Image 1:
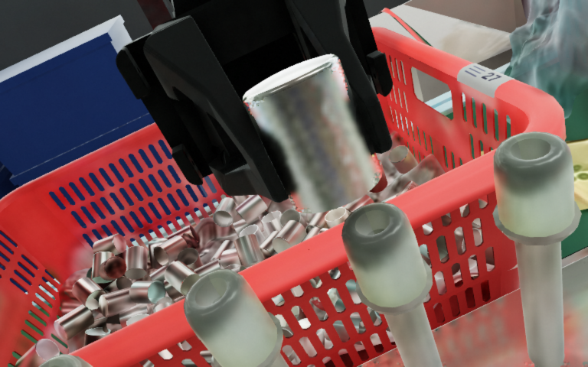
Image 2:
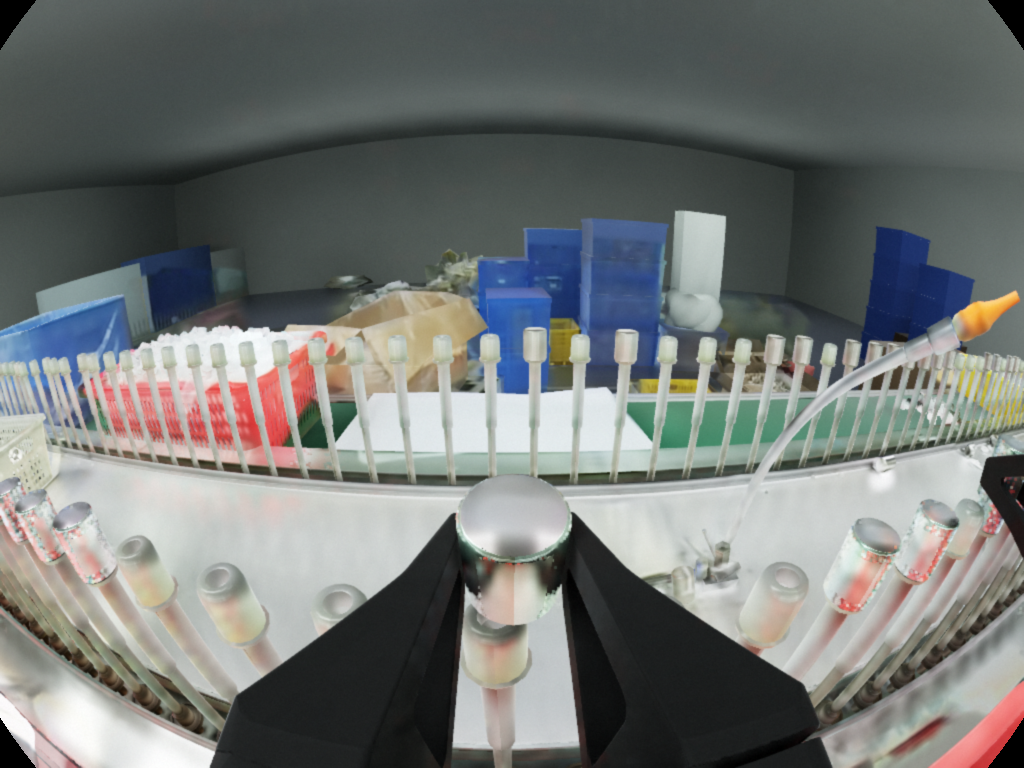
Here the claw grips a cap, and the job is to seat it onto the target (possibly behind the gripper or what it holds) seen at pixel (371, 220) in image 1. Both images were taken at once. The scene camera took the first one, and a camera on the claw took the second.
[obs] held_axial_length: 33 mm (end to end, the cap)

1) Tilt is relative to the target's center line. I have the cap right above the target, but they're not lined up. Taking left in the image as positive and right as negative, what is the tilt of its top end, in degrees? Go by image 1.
2°

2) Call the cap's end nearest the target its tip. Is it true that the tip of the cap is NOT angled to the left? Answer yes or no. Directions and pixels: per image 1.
yes

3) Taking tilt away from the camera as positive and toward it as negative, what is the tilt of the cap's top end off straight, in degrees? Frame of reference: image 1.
+12°

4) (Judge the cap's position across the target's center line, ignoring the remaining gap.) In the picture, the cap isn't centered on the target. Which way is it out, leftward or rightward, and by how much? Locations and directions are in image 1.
Leftward, 5.7 mm
